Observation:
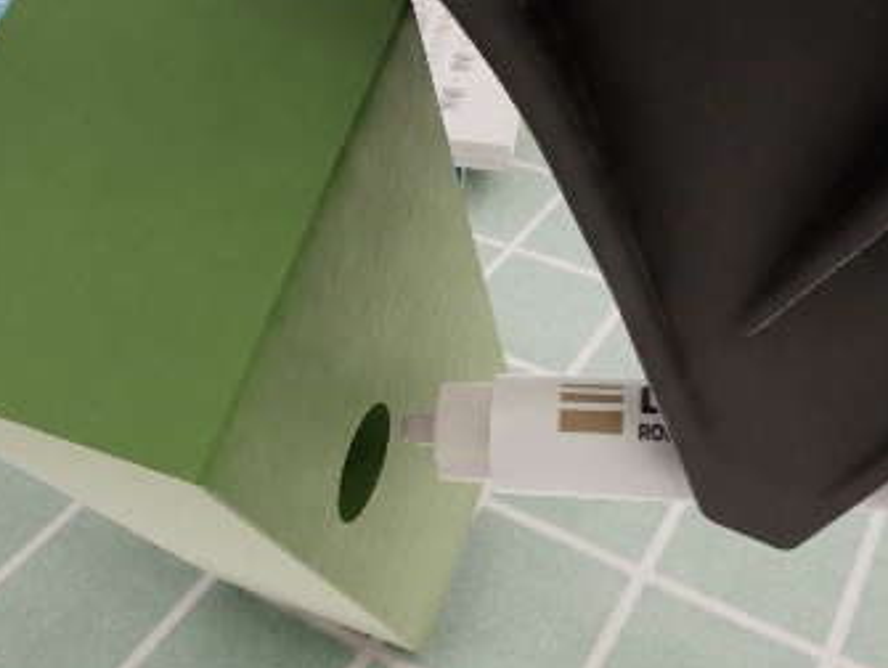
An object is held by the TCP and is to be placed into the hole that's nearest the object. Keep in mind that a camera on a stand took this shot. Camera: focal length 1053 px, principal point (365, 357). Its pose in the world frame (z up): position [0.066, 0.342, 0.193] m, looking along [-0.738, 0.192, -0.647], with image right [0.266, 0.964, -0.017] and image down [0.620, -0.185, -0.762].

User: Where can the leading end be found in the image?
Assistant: (400, 428)
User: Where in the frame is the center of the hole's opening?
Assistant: (365, 462)
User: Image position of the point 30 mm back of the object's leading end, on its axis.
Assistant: (630, 437)
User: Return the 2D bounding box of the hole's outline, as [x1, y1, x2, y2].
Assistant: [337, 402, 390, 523]
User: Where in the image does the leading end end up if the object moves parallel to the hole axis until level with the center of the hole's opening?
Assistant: (381, 423)
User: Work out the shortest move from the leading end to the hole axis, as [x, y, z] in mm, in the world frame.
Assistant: [4.3, -3.6, -2.4]
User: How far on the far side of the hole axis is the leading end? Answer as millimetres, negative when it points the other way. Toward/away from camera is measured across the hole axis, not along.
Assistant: 2
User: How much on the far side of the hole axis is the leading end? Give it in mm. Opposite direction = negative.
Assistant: 2
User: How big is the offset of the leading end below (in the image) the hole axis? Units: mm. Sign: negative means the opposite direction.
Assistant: -6
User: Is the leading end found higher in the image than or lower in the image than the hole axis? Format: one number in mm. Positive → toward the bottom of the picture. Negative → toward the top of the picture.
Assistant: -6
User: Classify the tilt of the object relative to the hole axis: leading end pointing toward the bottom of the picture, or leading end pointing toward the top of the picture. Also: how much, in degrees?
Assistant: Down, 14°
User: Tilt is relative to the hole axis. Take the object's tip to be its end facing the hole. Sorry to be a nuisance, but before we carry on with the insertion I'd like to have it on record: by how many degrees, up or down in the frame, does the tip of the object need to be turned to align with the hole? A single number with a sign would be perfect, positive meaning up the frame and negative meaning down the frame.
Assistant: +14°
